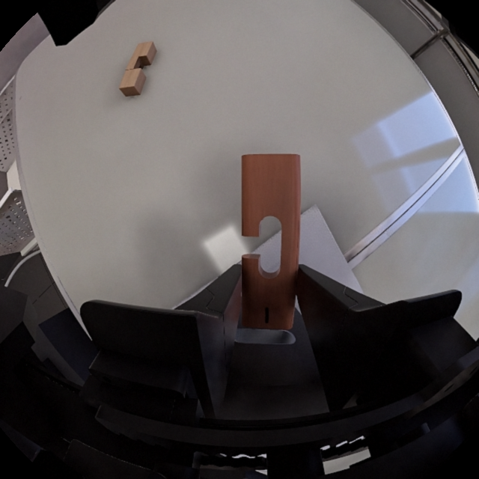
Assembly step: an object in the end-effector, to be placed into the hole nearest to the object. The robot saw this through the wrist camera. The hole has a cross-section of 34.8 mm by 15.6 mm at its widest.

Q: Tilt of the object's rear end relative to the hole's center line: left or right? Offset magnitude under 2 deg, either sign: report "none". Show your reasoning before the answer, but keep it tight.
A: Leading end at (267,324)
50 mm back along its center line: (270,235)
If it were straight, that would be at (279,235)
The difference has a component of 9.0 px left
At about 1.98 px/mm, that's 9.0 / 1.98 = 4.5 mm
Its rear end leans asin(4.5 / 50) = 5° that way, so its leading end points right
=> left

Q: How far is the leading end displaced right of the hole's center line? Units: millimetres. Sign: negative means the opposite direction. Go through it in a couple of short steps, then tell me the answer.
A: Leading end at (267,324), hole at (263,336)
Gap along the axis ≈ 8.6 mm
Pushed straight in, it lands at (264,336)
Its miss has a component of 1.3 px right
Scale that way ≈ 1.73 px/mm
Offset = 1.3 / 1.73 = 0.8 mm
=> 0.8

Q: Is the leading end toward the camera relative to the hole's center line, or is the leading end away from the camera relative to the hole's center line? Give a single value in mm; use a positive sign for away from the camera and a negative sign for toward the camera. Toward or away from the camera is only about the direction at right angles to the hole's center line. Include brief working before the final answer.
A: Leading end at (267,324), hole at (263,336)
Gap along the axis ≈ 8.6 mm
Pushed straight in, it lands at (264,336)
Its miss has a component of 0.4 px toward the camera
Scale that way ≈ 0.84 px/mm
Offset = 0.4 / 0.84 = 0.5 mm
=> -0.5

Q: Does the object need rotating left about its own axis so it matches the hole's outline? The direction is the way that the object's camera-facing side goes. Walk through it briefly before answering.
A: Across its leading end, its midline runs from (241,322) to (292,325)
Matched to the hole, that would run from (241,325) to (291,322)
So it's rolled about 14° left
=> no

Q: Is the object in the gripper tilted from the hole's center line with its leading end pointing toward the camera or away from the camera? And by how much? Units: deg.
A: 6 deg away

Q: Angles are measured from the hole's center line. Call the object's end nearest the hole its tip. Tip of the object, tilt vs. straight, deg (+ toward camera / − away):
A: -6°

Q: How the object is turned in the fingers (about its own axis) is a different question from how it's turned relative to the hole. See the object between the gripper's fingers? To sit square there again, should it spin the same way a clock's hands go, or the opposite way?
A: It should spin the opposite way to a clock's hands, by 11°.

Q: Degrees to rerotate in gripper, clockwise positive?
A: -11°

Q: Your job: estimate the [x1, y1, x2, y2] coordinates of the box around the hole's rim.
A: [233, 328, 293, 343]

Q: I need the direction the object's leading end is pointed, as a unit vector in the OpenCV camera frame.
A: [0.00, 0.99, 0.16]
